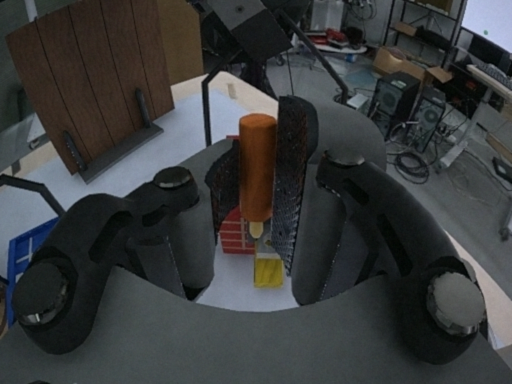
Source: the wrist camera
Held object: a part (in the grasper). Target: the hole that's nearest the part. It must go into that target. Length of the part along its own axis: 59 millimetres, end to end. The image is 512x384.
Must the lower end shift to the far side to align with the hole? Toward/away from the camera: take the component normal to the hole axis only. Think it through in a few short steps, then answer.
Lower end at (256,235), hole at (270,240)
Gap along the axis ≈ 28.0 mm
Pushed straight in, it lands at (255,259)
Its miss has a component of 20.6 px to the near side
Scale that way ≈ 1.5 px/mm
Offset = 20.6 / 1.5 = 13.7 mm
So: yes

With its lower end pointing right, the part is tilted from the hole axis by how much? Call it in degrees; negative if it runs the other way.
+1

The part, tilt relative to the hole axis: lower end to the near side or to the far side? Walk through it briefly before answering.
If it were straight, the part would be seen about 30° from end-on
It's seen about 41° from end-on
Its top leans 41 - 30 = 11° to the far side, so its lower end points to the near side
So: near side
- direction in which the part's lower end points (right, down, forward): [-0.01, 0.78, 0.62]
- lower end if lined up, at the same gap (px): (273,214)
